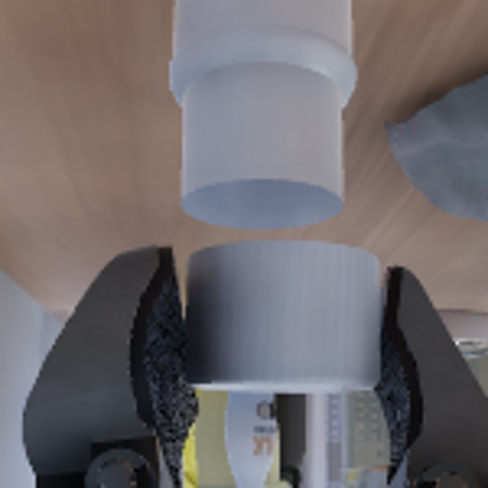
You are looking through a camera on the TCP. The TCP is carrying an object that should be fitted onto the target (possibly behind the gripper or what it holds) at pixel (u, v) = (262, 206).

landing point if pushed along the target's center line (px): (282, 203)
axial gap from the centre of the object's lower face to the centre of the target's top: 11.8 mm
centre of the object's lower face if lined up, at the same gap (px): (261, 265)
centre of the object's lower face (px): (282, 262)
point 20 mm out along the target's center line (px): (261, 306)
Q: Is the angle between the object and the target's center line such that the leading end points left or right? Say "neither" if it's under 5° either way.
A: neither
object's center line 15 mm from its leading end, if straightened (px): (282, 340)
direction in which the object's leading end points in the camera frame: [0.02, -0.99, 0.16]
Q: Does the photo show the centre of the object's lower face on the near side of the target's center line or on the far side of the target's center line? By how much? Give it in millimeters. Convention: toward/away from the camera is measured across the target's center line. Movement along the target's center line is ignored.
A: 1.9 mm to the near side
